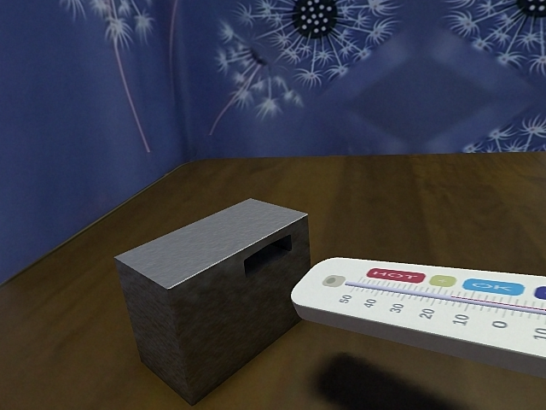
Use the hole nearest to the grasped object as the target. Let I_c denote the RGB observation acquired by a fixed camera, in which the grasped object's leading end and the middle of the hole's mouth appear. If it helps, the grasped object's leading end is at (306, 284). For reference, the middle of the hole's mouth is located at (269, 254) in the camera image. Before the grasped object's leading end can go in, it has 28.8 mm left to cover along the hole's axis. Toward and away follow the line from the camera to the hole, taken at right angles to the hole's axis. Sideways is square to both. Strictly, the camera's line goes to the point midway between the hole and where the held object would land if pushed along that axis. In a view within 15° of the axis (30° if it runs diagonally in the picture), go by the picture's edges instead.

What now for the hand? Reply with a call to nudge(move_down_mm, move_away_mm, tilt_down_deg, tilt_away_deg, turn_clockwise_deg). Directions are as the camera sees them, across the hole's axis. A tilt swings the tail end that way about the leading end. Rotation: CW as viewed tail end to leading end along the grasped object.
nudge(-6.3, 4.9, 10, 7, 12)
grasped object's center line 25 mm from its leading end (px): (356, 292)
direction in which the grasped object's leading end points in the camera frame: [-0.70, 0.02, 0.71]
